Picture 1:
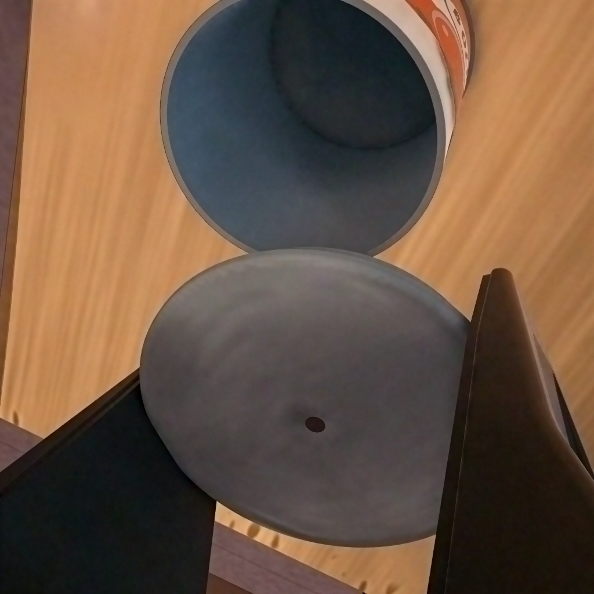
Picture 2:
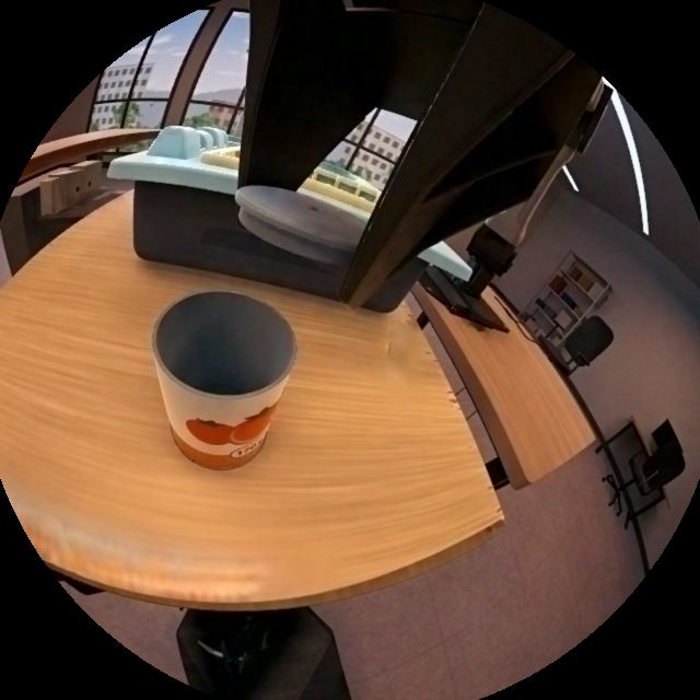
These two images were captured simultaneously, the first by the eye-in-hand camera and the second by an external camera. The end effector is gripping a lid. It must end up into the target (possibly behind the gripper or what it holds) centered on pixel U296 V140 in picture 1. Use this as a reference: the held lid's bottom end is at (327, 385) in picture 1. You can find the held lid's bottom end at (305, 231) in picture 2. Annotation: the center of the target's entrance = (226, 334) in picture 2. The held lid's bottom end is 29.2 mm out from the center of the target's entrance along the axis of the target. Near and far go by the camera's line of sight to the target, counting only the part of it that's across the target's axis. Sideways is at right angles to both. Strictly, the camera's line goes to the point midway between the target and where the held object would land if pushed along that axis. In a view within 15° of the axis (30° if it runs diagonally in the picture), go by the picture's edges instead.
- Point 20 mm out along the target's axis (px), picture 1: (254, 193)
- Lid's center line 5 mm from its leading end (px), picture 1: (319, 411)
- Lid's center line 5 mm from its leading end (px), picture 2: (312, 216)
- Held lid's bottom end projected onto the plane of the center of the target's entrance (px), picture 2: (278, 305)
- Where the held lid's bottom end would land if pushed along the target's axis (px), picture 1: (368, 274)
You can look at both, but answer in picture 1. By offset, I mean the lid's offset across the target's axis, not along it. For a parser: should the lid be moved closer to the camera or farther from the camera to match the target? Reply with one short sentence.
It should be moved closer to the camera.
